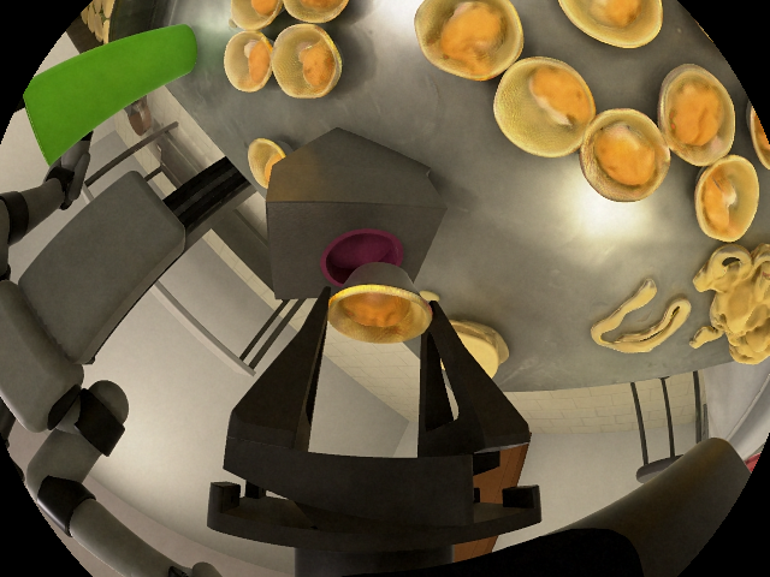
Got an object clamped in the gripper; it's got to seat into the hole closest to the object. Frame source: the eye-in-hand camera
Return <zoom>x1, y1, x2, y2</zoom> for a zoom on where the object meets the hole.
<zoom>270, 170, 470, 370</zoom>
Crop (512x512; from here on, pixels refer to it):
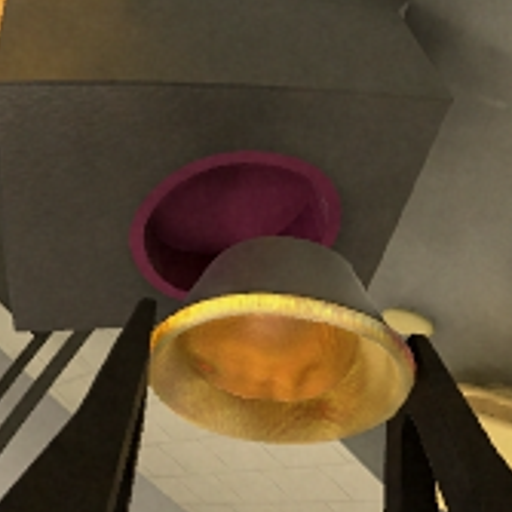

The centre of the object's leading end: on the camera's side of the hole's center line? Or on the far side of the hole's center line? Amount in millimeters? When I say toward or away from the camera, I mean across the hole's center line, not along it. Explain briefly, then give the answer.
Leading end at (279, 283), hole at (235, 235)
Gap along the axis ≈ 24.0 mm
Pushed straight in, it lands at (257, 202)
Its miss has a component of 26.7 px towards the camera
Scale that way ≈ 2.96 px/mm
Offset = 26.7 / 2.96 = 9.0 mm
Answer: camera's side, 9.0 mm
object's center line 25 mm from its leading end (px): (276, 390)
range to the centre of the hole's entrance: 17.0 cm
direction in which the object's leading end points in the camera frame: [0.01, -0.81, 0.59]
